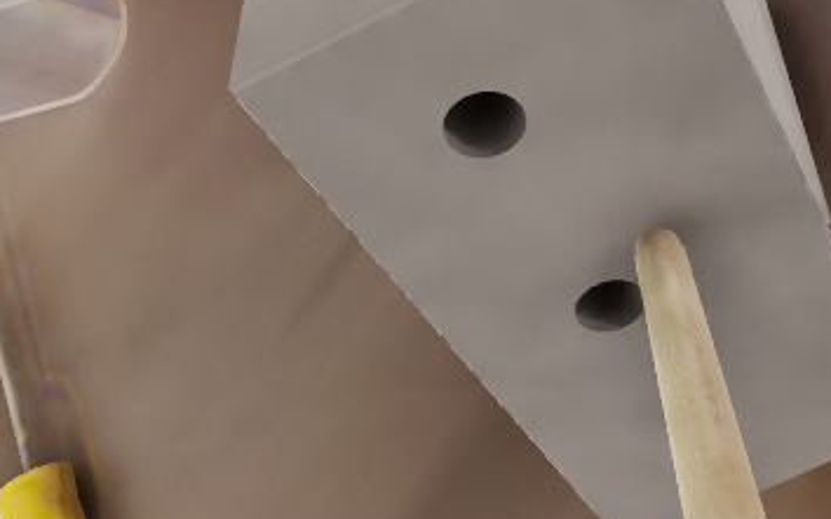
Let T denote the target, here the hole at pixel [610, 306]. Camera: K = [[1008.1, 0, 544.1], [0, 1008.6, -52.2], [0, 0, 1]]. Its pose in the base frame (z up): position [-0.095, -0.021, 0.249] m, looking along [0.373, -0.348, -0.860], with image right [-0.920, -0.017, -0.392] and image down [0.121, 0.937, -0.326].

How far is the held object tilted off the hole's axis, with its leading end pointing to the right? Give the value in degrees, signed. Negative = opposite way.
4.2
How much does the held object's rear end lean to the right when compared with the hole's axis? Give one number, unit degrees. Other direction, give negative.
-4.2
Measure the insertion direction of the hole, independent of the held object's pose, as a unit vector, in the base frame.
[0.41, -0.75, -0.51]
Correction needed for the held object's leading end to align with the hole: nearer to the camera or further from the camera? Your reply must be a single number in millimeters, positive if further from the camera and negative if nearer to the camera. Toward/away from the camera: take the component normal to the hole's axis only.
8.9
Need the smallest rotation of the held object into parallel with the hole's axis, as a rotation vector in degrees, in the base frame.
[-1, -3, 3]
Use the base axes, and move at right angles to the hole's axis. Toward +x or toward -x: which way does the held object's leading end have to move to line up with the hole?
+x
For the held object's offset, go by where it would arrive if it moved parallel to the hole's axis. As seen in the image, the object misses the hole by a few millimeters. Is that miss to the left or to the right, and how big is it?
To the right, 7.1 mm
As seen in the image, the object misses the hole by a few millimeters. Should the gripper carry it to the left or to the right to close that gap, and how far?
To the left, 7.1 mm
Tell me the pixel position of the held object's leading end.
(655, 239)
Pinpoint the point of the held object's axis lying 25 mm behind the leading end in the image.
(707, 449)
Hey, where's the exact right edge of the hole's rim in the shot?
(645, 295)
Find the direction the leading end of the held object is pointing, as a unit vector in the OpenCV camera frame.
[-0.09, -0.50, 0.86]
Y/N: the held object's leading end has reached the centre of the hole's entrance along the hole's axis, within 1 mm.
Yes
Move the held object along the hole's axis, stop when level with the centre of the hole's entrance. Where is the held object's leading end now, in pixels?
(654, 235)
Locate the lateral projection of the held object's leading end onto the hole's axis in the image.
(611, 310)
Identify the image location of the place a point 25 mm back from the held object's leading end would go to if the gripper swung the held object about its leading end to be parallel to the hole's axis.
(728, 446)
